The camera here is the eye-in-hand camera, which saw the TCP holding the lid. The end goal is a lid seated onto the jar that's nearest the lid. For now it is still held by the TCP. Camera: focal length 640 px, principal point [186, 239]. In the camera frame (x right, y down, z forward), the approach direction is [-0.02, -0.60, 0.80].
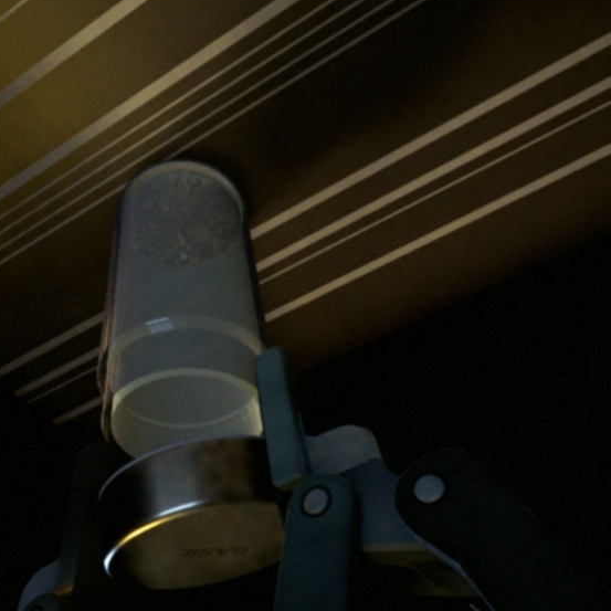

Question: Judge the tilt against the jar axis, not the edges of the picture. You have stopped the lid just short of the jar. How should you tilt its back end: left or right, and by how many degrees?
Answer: Left, 9°

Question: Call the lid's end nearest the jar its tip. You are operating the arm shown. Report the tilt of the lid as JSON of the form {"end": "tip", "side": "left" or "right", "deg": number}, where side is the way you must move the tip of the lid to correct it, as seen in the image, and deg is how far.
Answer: {"end": "tip", "side": "right", "deg": 9}

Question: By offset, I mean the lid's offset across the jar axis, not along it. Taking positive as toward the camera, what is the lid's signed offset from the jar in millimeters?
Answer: -4.7 mm

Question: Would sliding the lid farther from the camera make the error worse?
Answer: Yes

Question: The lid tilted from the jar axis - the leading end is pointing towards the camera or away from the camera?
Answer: Towards

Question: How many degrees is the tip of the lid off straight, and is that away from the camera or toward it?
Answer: 8°, toward the camera
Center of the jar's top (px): [186, 384]
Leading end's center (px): [199, 486]
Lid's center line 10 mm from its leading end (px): [209, 532]
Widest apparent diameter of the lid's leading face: 204 px
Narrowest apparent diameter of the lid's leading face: 86 px
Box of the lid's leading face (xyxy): [97, 433, 298, 529]
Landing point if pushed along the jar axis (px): [195, 396]
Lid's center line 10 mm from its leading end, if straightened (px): [201, 529]
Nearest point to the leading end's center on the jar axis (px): [188, 474]
